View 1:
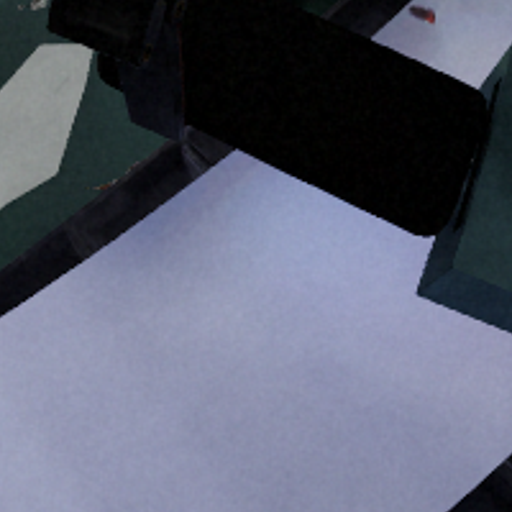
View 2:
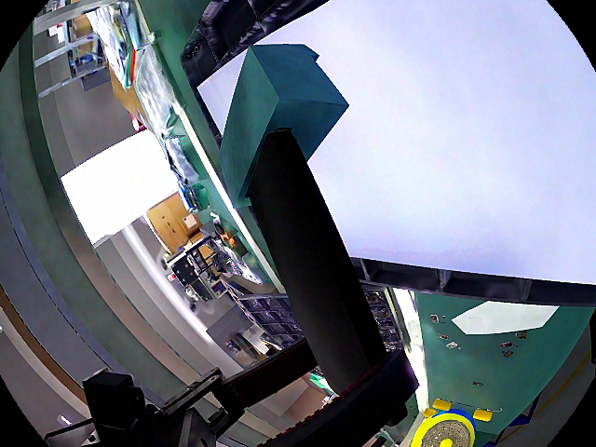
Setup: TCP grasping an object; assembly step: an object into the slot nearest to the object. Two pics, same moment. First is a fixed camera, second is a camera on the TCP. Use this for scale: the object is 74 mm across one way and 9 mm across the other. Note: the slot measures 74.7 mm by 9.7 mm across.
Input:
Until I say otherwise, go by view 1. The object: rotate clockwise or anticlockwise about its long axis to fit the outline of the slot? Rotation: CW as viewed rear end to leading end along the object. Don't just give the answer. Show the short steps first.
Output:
Across its leading end, its midline runs from (446, 231) to (488, 108)
Matched to the slot, that would run from (442, 234) to (491, 103)
So it's rolled about 7° anticlockwise
Final answer: Clockwise
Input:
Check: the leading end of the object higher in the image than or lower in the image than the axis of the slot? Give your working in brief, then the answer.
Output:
Leading end at (469, 166), slot at (479, 151)
Gap along the axis ≈ 4.2 mm
Pushed straight in, it lands at (478, 170)
Its miss has a component of 17.6 px toward the bottom of the picture
Scale that way ≈ 2.46 px/mm
Offset = 17.6 / 2.46 = 7.2 mm
Final answer: Lower
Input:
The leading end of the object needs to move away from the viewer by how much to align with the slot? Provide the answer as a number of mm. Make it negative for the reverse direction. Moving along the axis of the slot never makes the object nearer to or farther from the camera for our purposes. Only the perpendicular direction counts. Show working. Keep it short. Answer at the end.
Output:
View 1: leading end at (469, 166), slot at (479, 151)
View 2: leading end at (261, 164), slot at (263, 168)
Let g be the gap along the axis, d the offset away from view 1's camera, and s the offset downward in view 1
s ≈ 7.2 mm
In view 1 it looks 1.6 mm out along the axis: 0.98 g + 0.22 d = 1.6
In view 2 it looks 0.2 mm across the axis (right is positive): 0.52 d + 0.85 s = 0.2
Solving: g = 4.2 mm, d = -11.4 mm
Final answer: 11.4
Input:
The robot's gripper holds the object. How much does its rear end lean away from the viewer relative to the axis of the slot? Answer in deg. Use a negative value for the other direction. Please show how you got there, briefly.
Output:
If it were straight, the object would be seen about 77° from end-on
It's seen about 82° from end-on
Its rear end leans 82 - 77 = 5° away from the viewer, so its leading end points toward the viewer
Final answer: 5
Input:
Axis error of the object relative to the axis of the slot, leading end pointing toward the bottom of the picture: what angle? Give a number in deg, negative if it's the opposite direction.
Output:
2
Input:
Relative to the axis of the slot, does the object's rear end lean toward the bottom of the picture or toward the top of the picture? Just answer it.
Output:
Up
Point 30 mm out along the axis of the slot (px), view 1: (415, 124)
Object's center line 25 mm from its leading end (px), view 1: (414, 140)
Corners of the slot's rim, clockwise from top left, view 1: (502, 75), (460, 226), (451, 234), (494, 85)
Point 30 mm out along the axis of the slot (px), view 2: (279, 210)
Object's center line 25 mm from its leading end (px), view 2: (277, 202)
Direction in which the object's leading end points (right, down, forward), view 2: [-0.38, -0.91, 0.16]
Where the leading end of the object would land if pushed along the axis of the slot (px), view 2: (259, 158)
